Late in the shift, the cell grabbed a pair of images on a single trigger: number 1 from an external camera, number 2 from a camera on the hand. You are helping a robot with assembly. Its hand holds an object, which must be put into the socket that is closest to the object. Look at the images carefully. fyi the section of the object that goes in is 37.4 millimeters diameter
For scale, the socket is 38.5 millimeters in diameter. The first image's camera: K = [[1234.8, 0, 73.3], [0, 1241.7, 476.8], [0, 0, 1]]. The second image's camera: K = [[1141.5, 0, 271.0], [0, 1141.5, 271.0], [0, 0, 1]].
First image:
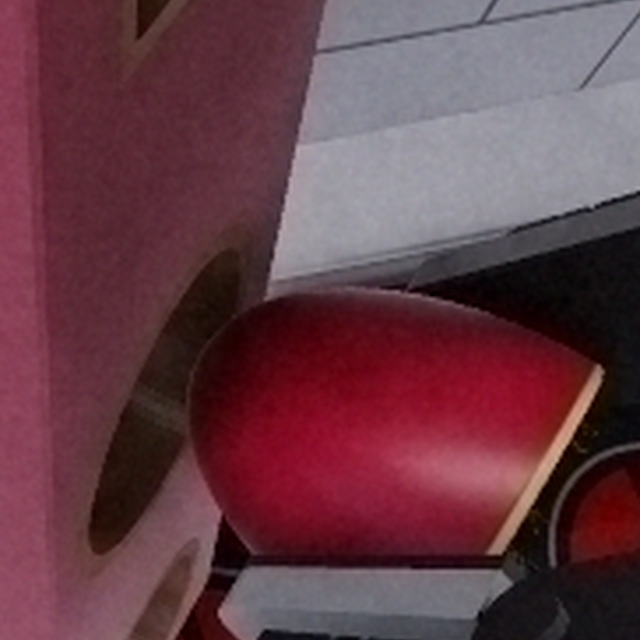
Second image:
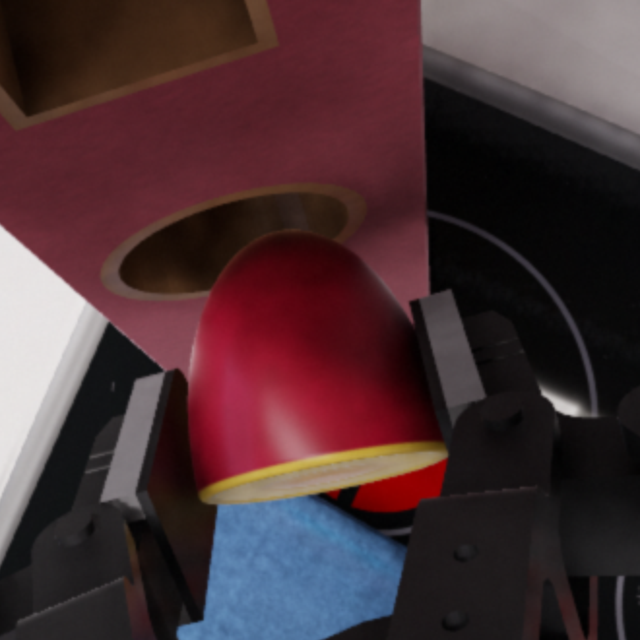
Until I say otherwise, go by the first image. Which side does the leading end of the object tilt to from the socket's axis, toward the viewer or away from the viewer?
away
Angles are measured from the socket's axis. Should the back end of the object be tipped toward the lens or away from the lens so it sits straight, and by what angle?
Away from the lens, 2°
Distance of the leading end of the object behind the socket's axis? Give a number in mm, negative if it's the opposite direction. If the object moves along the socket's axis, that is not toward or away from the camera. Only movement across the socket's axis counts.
3.2
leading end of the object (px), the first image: [201, 356]
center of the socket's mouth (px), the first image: [168, 405]
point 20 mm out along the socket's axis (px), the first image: [326, 477]
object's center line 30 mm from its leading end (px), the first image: [430, 482]
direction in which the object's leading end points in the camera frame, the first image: [-0.82, -0.50, 0.28]
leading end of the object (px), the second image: [279, 234]
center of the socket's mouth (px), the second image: [235, 246]
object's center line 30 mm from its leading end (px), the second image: [314, 416]
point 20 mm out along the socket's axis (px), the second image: [268, 362]
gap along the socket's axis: 0.6 mm
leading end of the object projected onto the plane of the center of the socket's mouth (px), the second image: [278, 231]
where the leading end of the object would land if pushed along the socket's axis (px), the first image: [197, 354]
